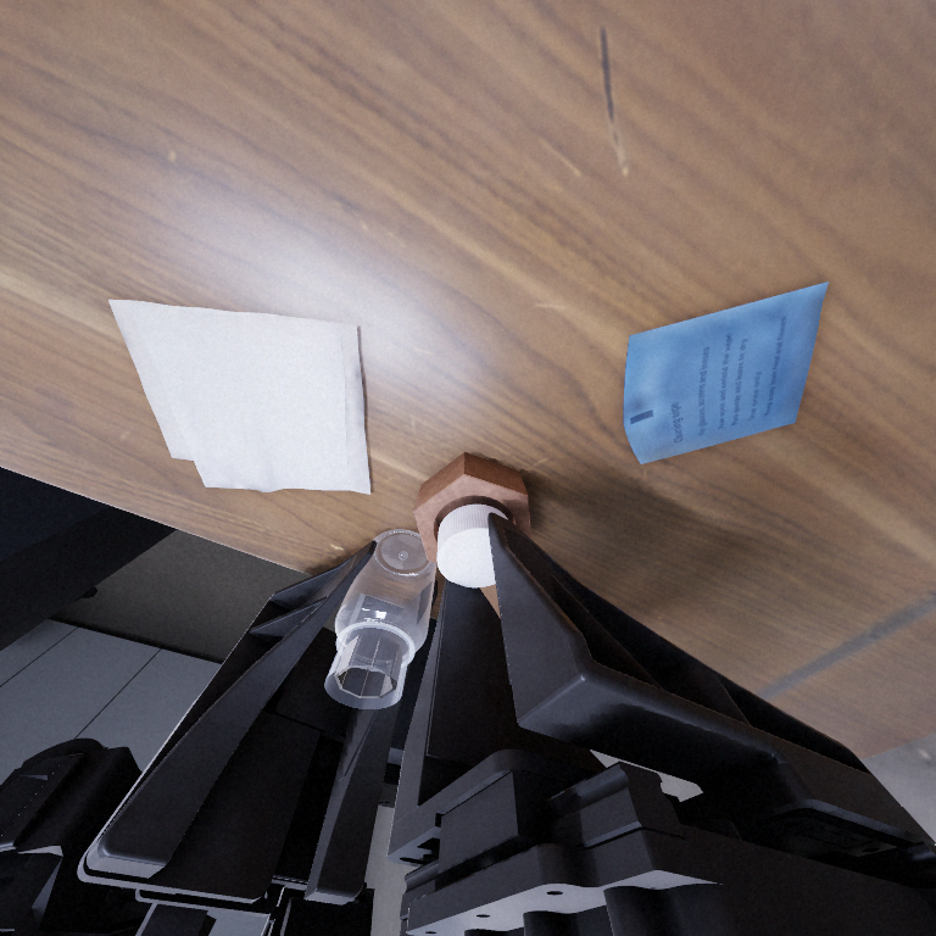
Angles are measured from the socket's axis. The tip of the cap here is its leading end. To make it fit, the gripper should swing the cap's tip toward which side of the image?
Right
